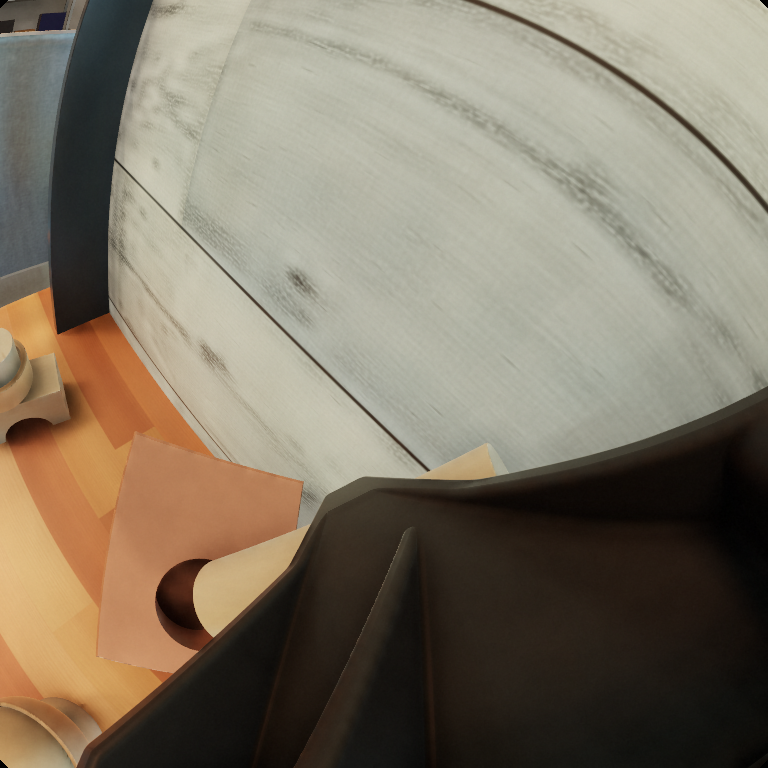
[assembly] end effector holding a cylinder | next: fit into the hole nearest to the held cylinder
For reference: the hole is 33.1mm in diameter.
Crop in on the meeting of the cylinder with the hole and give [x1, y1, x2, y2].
[80, 470, 310, 700]
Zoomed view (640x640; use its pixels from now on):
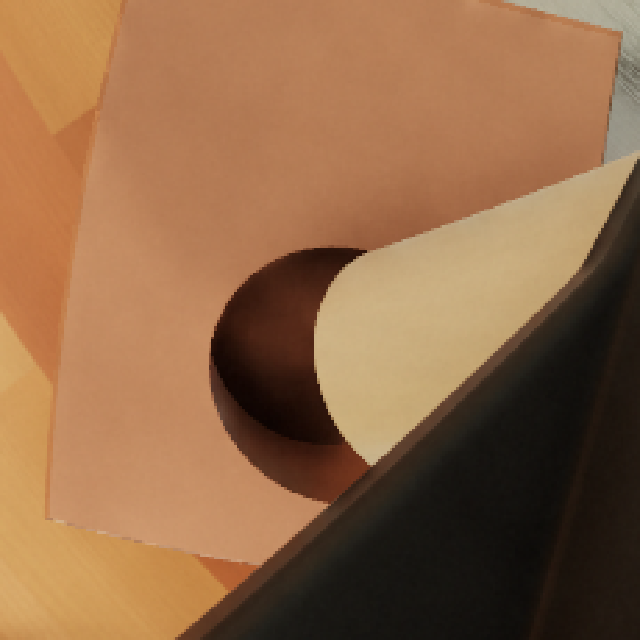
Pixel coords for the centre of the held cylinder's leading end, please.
(419, 368)
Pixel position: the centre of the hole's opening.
(345, 379)
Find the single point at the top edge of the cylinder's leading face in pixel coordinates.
(396, 248)
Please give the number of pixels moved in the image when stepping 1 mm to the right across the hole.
8.2
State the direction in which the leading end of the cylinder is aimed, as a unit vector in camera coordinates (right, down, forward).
[-0.84, 0.48, 0.27]
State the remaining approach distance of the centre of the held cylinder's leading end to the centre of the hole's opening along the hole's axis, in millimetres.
Can't tell exactly from nearly end-on: about 4 to 18 mm. A look from the side would settle it.
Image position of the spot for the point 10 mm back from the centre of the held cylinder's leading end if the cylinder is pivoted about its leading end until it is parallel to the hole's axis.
(438, 387)
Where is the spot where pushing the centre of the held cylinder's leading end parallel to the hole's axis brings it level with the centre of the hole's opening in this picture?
(404, 352)
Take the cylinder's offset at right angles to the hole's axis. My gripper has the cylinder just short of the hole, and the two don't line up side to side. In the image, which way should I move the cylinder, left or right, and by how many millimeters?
Left, 7 mm
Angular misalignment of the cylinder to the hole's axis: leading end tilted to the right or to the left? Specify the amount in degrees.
26.3° left
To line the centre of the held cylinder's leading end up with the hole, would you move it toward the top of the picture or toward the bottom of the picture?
down
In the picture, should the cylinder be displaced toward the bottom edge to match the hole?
Yes
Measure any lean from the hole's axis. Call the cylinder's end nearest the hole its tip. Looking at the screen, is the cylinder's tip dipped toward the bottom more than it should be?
Yes
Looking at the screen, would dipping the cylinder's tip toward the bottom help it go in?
No
